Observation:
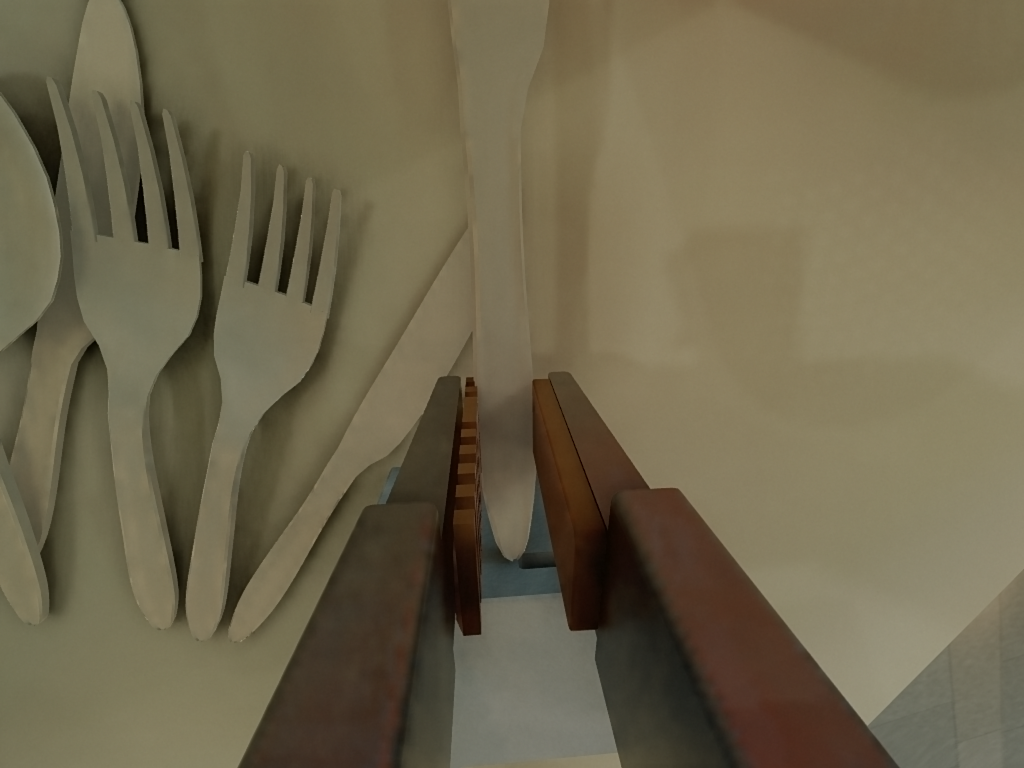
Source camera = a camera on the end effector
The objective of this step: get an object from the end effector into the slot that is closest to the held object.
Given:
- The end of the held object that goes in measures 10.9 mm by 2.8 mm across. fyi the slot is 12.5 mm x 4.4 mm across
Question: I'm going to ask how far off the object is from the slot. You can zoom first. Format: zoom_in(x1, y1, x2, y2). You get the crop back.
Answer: zoom_in(420, 400, 670, 650)
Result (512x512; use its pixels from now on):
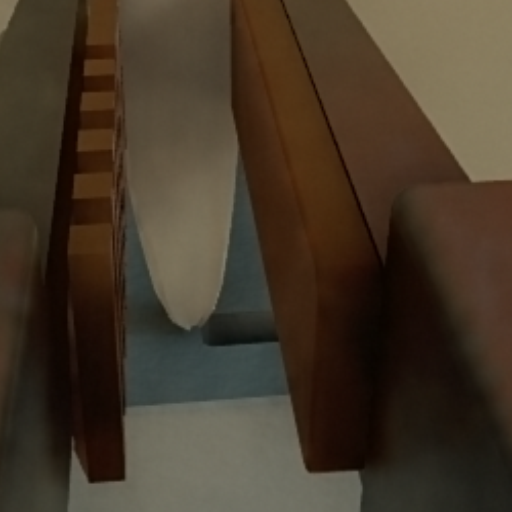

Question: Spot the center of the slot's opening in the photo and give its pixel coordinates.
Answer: x=263, y=326

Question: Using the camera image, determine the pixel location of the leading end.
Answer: x=190, y=320

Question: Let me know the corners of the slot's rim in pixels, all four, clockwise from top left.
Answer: x=199, y=314, x=320, y=306, x=329, y=338, x=202, y=347

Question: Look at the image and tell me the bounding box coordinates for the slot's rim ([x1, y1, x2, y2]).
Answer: [199, 306, 329, 347]

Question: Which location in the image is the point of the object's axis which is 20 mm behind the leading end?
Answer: x=181, y=147

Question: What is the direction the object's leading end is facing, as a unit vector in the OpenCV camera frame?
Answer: [0.04, 0.94, 0.34]

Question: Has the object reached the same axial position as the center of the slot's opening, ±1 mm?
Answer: yes

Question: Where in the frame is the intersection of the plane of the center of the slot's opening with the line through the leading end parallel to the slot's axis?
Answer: x=190, y=324

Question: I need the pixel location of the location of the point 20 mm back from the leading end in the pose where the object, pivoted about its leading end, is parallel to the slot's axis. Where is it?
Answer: x=183, y=147

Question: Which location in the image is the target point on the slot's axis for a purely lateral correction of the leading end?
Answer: x=263, y=321

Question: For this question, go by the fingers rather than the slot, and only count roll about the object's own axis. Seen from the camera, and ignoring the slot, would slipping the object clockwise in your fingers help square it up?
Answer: Yes

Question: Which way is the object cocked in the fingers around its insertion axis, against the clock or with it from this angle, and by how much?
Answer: Against the clock, 19°

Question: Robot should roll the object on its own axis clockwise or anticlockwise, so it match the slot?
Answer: clockwise

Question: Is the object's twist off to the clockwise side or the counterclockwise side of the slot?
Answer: counterclockwise

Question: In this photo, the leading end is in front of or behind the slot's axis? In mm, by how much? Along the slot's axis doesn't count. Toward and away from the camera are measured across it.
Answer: 0 mm

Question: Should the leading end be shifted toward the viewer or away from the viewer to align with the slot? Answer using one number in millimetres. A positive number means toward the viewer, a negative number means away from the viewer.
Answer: 0
